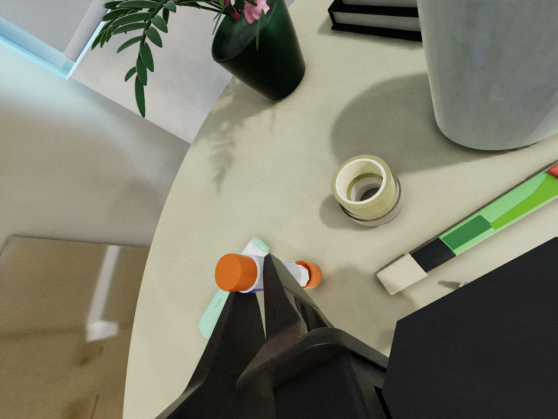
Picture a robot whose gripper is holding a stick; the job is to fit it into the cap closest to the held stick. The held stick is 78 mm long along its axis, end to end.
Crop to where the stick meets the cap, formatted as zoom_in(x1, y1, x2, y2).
zoom_in(260, 230, 360, 330)
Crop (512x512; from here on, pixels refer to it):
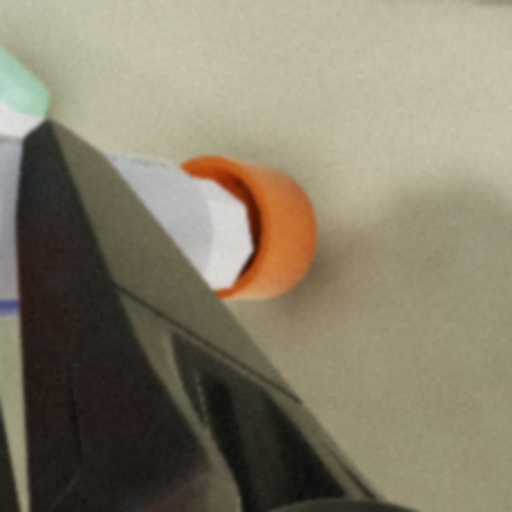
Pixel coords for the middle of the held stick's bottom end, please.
[203, 236]
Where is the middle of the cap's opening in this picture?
[208, 226]
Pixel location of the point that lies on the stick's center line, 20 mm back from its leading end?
[136, 232]
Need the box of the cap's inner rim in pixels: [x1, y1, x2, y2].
[158, 166, 261, 288]
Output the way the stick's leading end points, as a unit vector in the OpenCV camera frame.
[0.54, 0.27, 0.80]
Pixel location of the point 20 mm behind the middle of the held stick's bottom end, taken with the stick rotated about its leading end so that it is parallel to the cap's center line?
[134, 232]
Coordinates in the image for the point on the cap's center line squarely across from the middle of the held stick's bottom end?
[200, 226]
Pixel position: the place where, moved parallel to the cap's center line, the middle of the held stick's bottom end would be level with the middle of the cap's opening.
[210, 237]
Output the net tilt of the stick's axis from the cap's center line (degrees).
1
